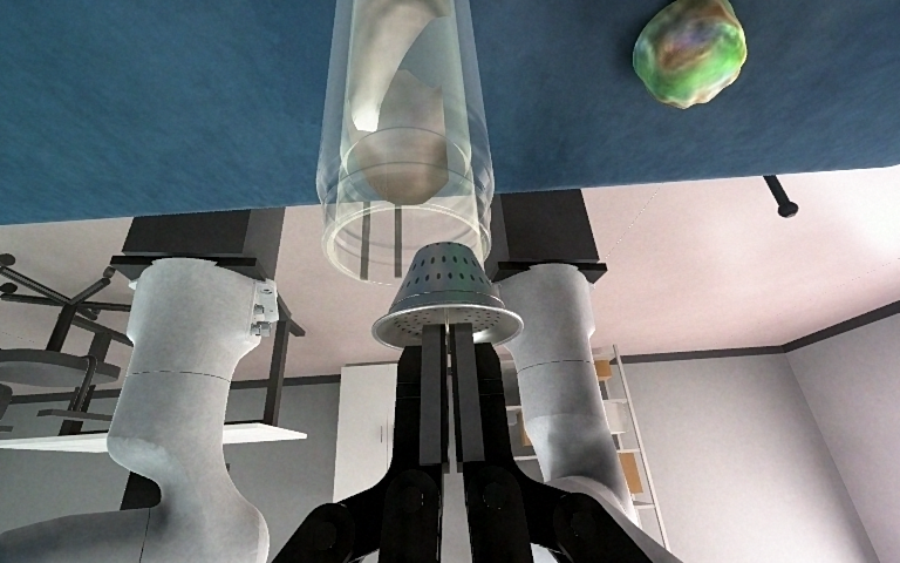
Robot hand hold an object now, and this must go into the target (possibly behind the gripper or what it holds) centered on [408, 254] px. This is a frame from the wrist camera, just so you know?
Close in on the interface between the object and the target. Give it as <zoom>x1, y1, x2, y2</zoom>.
<zoom>200, 120, 540, 460</zoom>
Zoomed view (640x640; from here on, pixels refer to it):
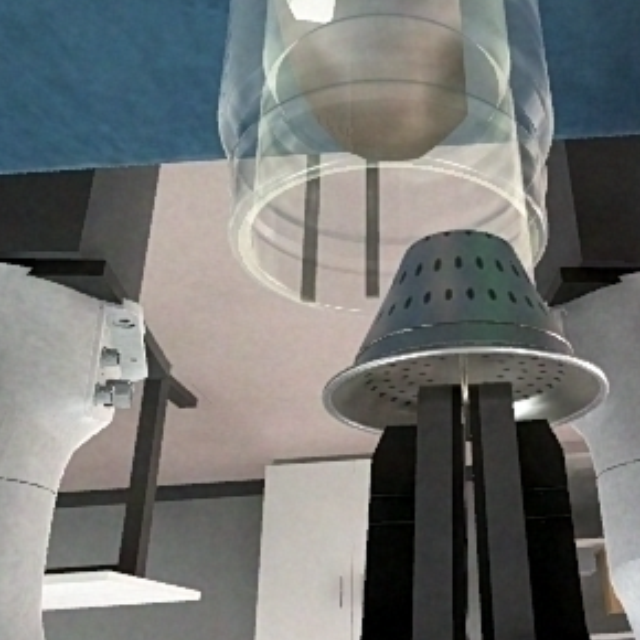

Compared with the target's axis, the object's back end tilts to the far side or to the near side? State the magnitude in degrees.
0°

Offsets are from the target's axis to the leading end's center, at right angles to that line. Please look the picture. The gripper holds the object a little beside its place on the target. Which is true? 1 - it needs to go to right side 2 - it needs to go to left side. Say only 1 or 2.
2

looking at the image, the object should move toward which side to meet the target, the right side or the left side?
the left side

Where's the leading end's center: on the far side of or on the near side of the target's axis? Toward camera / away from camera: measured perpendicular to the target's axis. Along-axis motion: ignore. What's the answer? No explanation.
Far side
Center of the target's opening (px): (392, 254)
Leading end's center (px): (459, 258)
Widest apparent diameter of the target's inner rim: 283 px
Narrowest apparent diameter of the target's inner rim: 143 px
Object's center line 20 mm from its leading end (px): (464, 362)

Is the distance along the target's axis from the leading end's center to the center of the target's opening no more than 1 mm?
Yes
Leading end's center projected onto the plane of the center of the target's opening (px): (459, 257)
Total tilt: 1°
